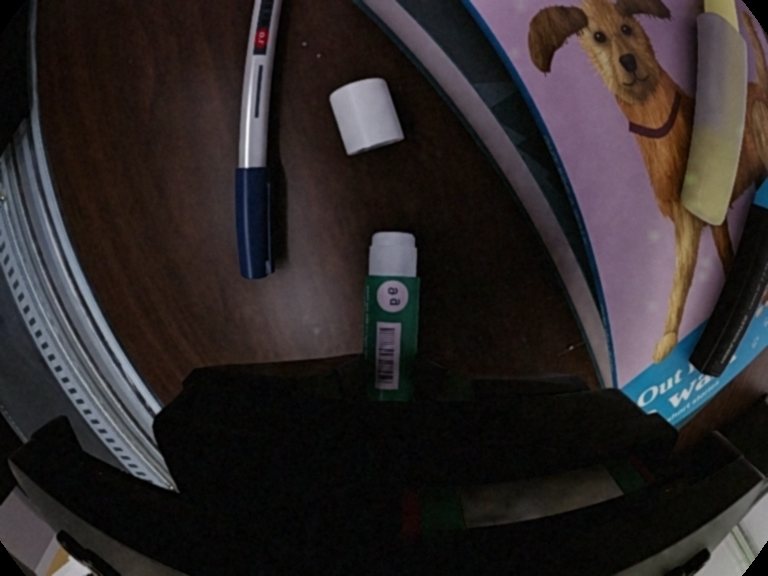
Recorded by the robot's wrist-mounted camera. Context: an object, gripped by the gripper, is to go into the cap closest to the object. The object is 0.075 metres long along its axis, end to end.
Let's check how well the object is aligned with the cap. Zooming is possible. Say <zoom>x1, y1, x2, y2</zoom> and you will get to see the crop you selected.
<zoom>290, 60, 600, 370</zoom>
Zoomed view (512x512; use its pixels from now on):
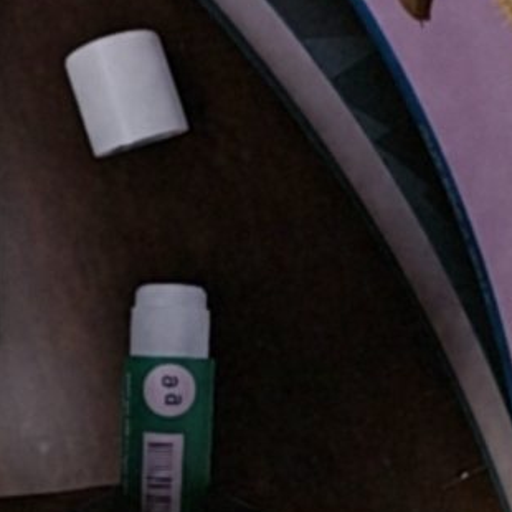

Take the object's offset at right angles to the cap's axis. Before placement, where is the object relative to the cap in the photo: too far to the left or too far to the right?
It's too far to the left.

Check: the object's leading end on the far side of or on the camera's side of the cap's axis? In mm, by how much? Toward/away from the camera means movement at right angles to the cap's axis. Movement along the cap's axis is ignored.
Can't tell exactly from this view: somewhere between 7 mm to the camera's side and 17 mm to the far side. I'd look again from closer, or from another side.

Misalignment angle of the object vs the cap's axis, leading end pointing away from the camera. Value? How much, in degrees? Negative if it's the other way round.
22

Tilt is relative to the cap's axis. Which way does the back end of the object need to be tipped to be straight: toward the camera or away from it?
The back end needs to be tipped away from the camera.

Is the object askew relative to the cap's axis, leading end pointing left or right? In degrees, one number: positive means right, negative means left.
18

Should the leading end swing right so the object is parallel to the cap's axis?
no

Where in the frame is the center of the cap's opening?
[142, 143]

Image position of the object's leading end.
[171, 288]

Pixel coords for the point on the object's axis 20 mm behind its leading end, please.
[168, 383]

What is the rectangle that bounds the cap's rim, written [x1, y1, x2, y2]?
[102, 130, 182, 155]

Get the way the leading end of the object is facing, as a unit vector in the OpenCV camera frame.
[0.04, -1.00, -0.03]

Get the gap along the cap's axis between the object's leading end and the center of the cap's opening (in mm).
31

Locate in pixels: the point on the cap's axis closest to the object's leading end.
[185, 285]

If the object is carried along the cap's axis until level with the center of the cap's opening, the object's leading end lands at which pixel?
[127, 147]
